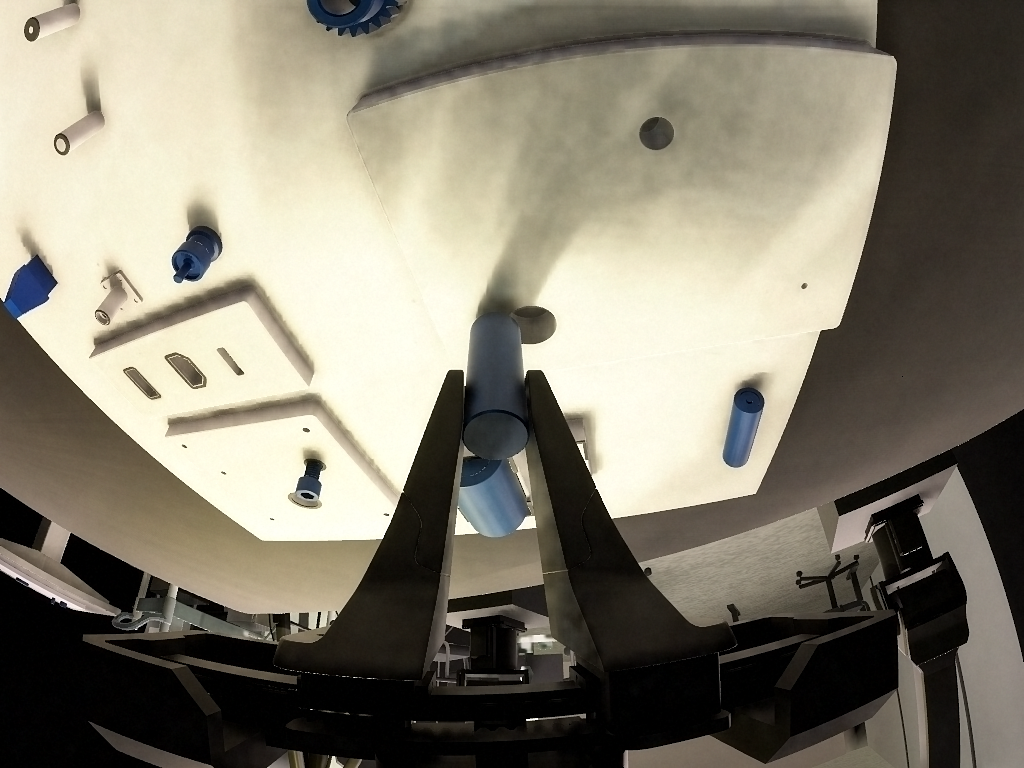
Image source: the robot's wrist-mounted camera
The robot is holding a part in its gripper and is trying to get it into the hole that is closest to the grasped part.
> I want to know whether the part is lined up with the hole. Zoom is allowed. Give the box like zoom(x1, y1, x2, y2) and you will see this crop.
zoom(400, 230, 650, 480)
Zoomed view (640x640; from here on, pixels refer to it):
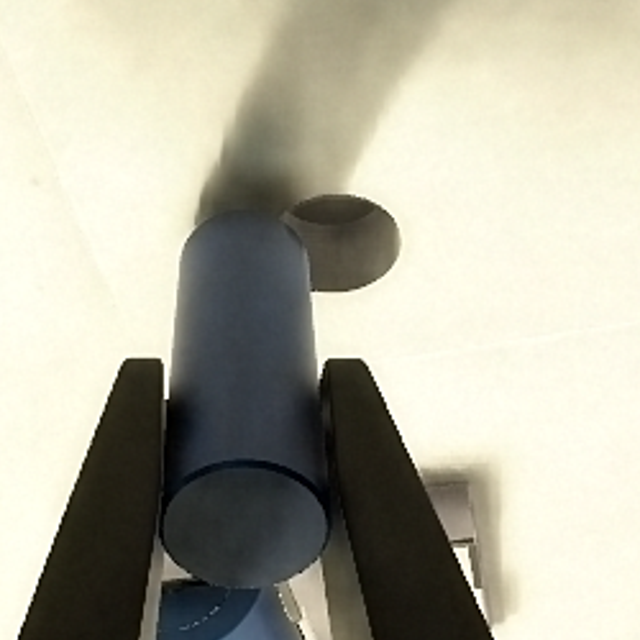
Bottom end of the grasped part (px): (243, 265)
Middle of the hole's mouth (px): (335, 245)
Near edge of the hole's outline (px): (336, 194)
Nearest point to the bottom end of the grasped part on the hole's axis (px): (336, 265)
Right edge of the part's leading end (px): (308, 263)
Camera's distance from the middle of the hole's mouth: 15.5 cm
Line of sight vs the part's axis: 30°
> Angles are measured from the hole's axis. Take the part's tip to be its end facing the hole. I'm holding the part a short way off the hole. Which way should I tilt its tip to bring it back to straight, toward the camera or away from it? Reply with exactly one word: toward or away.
toward
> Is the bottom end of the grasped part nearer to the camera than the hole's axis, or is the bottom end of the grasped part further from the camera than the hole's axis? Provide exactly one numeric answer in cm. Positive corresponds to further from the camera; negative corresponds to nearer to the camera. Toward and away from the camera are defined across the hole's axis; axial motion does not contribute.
0.0
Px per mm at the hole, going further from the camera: 5.8
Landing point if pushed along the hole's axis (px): (244, 245)
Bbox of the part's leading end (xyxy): [179, 208, 307, 319]
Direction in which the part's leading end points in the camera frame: [-0.03, -0.58, 0.81]
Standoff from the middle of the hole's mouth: 0.4 cm
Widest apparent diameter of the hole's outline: 131 px
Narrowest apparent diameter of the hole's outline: 97 px
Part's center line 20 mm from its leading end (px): (243, 354)
